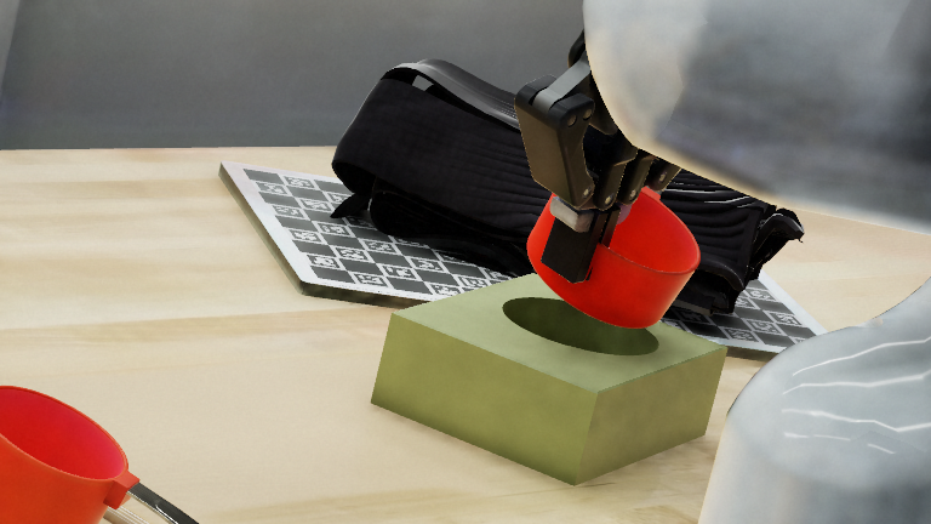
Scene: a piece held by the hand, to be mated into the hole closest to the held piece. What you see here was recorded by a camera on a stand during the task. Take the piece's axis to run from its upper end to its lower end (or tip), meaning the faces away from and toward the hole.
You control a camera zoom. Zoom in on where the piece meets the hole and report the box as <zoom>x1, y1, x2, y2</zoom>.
<zoom>440, 190, 700, 450</zoom>
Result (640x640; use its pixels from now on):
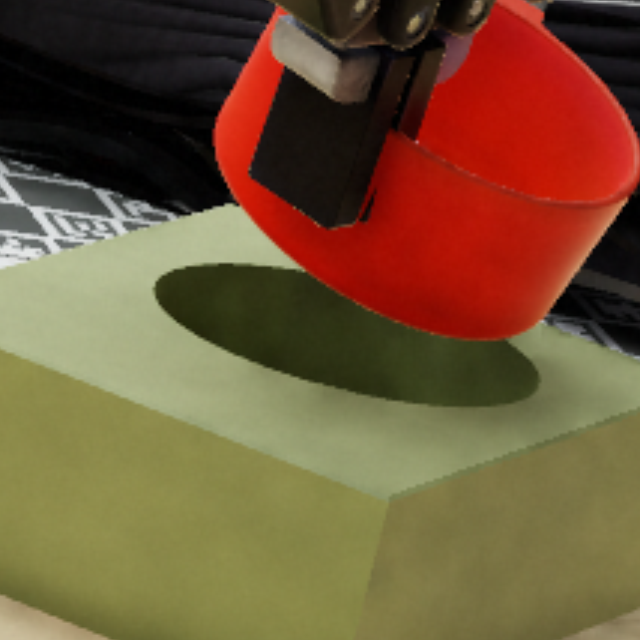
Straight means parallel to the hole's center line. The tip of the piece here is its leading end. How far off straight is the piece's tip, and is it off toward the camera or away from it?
12.3°, away from the camera
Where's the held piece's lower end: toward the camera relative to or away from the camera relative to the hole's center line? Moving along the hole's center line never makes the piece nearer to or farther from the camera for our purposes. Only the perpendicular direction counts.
away
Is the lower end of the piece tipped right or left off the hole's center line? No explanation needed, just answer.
left
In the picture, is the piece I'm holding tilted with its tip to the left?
Yes
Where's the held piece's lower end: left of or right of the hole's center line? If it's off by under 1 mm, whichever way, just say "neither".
neither
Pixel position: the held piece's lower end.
(377, 222)
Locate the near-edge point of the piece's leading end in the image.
(345, 303)
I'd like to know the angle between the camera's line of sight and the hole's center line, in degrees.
74.1°
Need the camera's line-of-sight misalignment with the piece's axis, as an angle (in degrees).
63.7°
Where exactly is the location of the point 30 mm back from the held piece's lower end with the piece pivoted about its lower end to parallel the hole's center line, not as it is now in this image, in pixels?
(416, 69)
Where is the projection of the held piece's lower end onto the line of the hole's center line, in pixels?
(372, 233)
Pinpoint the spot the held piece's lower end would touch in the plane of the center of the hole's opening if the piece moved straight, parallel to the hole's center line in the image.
(351, 322)
